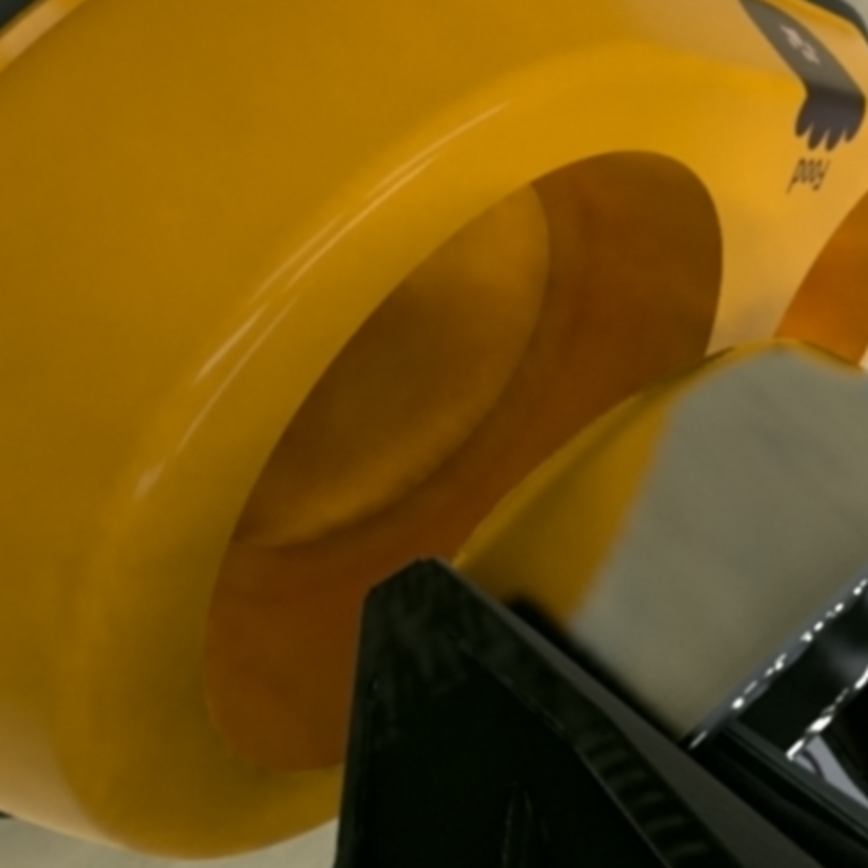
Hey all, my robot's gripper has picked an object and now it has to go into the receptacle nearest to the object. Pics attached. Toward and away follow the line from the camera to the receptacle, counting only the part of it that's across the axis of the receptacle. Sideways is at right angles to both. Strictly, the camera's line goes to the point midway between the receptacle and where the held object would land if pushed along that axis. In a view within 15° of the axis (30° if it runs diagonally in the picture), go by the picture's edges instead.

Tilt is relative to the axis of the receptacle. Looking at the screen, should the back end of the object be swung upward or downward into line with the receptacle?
upward
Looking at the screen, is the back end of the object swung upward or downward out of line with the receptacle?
downward
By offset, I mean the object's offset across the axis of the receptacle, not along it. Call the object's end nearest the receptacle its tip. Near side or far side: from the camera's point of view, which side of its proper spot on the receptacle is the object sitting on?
Far side
